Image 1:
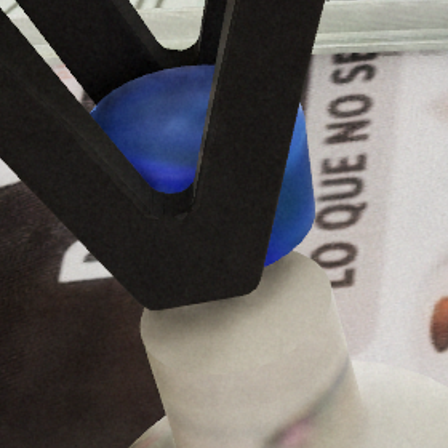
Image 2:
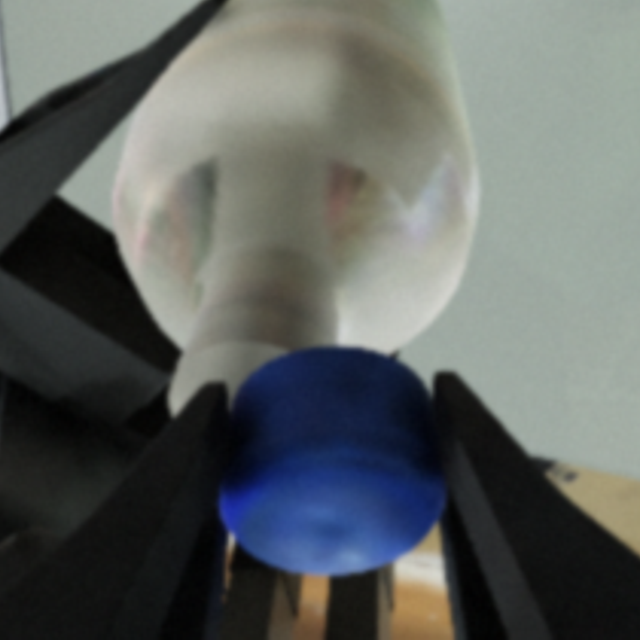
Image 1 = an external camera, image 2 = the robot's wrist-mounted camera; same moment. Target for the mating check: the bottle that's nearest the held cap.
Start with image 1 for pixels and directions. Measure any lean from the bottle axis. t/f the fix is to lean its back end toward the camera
true
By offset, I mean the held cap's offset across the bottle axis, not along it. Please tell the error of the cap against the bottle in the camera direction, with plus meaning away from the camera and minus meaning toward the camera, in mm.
+12.9 mm
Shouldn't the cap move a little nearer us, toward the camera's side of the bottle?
Yes
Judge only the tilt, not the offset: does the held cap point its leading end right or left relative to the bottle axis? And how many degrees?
7° left
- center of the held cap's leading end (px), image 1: (203, 220)
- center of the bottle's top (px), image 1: (235, 308)
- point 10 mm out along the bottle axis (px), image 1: (217, 246)
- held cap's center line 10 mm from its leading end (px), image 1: (193, 152)
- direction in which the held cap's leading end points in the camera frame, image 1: [0.10, 0.83, 0.55]
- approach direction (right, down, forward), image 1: [0.20, 0.76, 0.61]
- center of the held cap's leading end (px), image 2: (332, 417)
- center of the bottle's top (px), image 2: (250, 406)
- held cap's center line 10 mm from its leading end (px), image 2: (333, 481)
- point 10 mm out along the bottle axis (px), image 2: (237, 460)
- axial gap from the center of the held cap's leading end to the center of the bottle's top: 4.8 mm
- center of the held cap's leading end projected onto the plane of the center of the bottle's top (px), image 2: (335, 392)
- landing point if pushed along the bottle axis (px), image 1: (211, 249)
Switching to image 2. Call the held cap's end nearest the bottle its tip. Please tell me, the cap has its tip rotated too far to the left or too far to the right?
Too far to the left.
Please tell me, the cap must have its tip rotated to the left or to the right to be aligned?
To the right.
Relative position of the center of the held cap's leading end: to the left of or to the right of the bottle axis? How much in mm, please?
11.9 mm right
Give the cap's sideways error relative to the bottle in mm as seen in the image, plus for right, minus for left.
+11.9 mm
